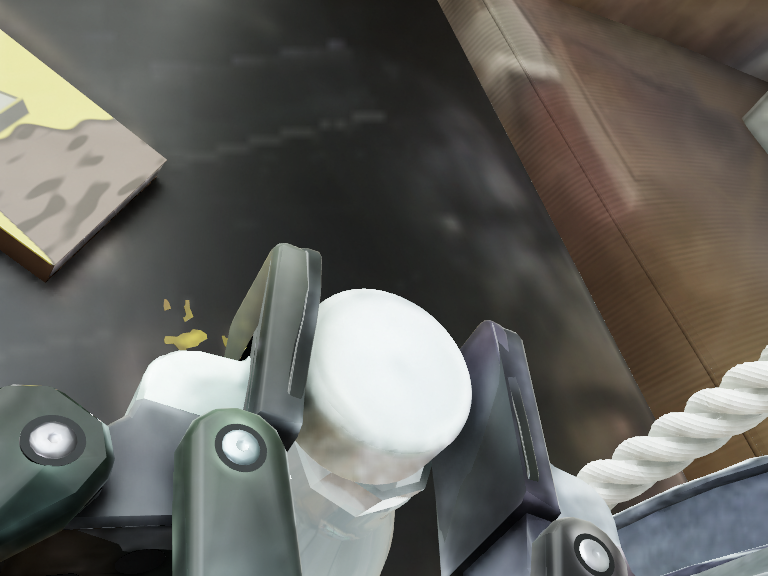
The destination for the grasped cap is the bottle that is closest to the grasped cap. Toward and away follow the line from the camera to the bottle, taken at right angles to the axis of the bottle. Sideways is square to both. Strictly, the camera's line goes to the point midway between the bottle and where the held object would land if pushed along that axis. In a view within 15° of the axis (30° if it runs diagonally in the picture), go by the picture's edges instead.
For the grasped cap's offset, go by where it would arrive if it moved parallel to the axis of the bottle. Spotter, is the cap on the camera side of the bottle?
Yes
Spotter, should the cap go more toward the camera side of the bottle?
No
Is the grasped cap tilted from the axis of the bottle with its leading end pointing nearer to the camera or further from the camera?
further
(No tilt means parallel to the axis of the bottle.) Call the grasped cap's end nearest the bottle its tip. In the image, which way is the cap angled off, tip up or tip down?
Tip down
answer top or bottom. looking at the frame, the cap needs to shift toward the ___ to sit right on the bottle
bottom
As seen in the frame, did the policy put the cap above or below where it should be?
Above
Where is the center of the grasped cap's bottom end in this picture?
[360, 399]
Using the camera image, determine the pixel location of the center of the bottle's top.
[379, 430]
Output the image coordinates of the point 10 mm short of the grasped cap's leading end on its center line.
[386, 369]
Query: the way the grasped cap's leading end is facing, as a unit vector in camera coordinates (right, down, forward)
[-0.43, 0.57, 0.70]
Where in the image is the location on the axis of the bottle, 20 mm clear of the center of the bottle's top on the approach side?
[451, 378]
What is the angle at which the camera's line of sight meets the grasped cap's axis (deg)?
38°
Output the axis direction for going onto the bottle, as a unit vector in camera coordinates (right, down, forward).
[-0.55, 0.52, 0.65]
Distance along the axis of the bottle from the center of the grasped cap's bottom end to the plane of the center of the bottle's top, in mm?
4 mm
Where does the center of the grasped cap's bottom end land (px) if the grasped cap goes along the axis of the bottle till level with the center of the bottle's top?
[348, 409]
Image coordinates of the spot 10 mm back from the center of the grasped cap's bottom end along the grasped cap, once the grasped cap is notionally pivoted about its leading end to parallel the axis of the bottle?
[394, 372]
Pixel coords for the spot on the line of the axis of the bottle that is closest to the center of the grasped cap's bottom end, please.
[392, 421]
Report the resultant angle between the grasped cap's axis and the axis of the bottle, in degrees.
8°
